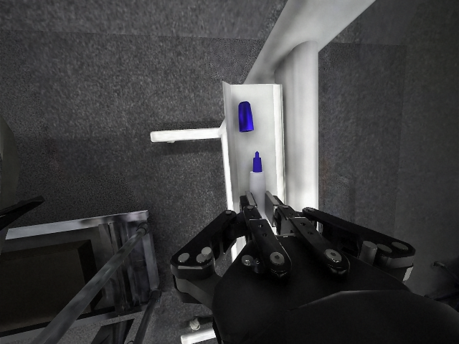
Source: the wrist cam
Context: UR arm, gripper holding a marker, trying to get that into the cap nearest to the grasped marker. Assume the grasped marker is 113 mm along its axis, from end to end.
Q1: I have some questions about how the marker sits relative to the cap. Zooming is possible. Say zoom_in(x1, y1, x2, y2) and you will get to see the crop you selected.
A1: zoom_in(200, 100, 300, 200)
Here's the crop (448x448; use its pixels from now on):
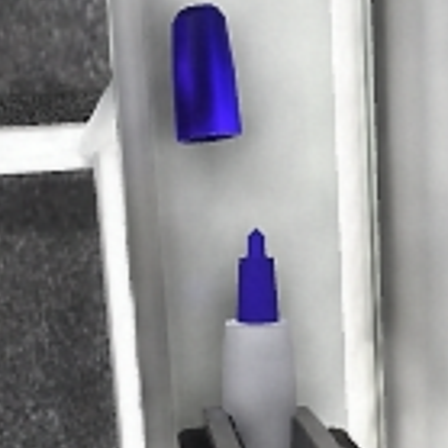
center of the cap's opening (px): (209, 138)
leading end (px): (255, 227)
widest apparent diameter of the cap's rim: 51 px
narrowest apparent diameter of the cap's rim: 6 px
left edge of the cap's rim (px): (183, 142)
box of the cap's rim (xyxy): [184, 134, 234, 143]
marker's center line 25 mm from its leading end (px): (258, 333)
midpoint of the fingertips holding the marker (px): (255, 438)
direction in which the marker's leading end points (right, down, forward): [-0.05, -0.99, -0.14]
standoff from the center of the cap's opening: 21.6 mm
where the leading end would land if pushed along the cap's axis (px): (247, 132)
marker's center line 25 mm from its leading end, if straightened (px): (264, 333)
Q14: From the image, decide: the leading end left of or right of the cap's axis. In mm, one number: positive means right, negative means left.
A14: 8.8
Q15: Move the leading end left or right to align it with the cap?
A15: left
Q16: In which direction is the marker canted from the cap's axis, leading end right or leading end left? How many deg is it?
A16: 4 degrees right
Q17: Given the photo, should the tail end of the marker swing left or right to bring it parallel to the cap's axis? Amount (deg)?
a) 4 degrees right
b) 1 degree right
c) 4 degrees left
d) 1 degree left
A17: a
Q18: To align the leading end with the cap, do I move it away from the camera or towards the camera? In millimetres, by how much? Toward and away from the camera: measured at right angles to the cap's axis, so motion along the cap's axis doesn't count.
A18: Unclear from this view: somewhere between 3.0 mm towards and 23.0 mm away. I'd look again from closer, or from another side.
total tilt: 4 degrees
